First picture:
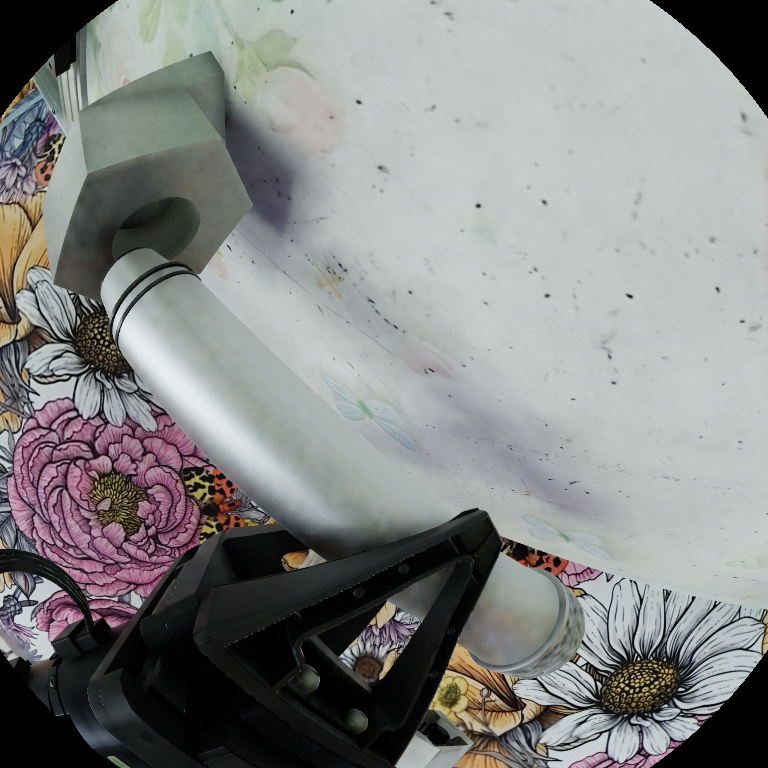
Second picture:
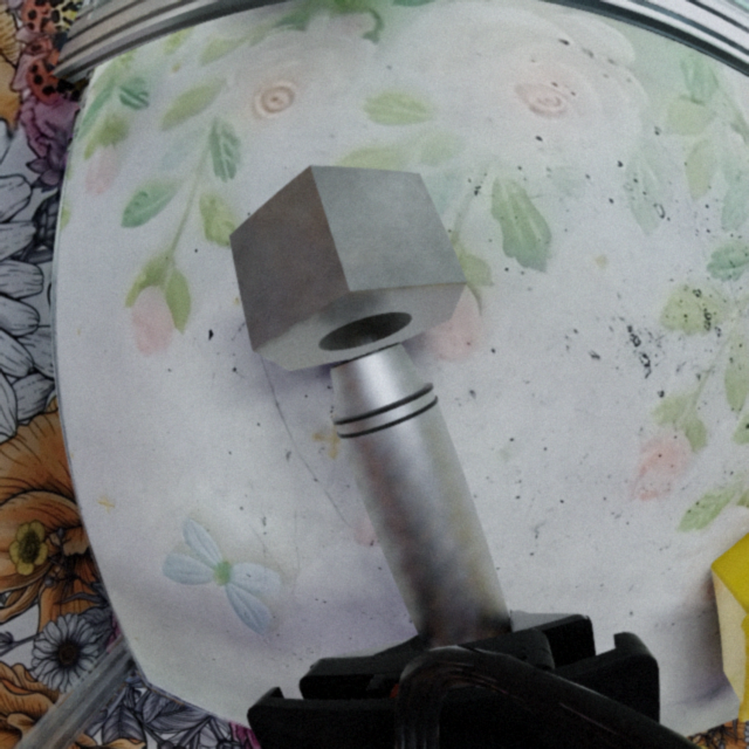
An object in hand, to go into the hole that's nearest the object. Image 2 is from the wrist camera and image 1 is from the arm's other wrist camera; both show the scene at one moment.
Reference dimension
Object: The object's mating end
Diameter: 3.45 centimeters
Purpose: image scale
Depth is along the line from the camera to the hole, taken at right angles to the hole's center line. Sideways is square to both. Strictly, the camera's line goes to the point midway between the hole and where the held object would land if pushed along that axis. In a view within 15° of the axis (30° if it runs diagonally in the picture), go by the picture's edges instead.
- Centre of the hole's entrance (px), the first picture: (157, 236)
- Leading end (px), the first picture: (129, 276)
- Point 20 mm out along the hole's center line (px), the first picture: (175, 275)
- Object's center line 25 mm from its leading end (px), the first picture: (167, 324)
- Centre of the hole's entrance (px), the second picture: (365, 332)
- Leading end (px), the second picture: (364, 354)
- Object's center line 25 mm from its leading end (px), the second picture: (391, 426)
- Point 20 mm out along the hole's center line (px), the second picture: (382, 385)
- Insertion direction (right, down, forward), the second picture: [-0.30, -0.94, 0.15]
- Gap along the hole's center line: 10.6 mm
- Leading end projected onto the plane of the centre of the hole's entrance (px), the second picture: (355, 323)
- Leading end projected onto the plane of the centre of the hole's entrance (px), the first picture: (121, 255)
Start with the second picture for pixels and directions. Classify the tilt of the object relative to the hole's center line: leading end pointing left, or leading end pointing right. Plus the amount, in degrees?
3° left
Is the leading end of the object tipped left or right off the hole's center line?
Left
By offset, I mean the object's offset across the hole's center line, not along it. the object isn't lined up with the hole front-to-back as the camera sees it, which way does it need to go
back, away from the camera
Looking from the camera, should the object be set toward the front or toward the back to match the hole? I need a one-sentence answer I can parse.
It should be set toward the back.
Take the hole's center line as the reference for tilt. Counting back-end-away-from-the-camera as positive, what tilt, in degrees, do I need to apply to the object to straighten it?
-12 degrees
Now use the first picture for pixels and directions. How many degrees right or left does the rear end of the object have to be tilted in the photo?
12° left.
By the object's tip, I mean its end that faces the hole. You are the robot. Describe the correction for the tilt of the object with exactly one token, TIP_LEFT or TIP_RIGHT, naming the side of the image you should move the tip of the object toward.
TIP_RIGHT
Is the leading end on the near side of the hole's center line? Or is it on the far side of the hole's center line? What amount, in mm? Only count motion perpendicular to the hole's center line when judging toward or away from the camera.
0.4 mm to the near side
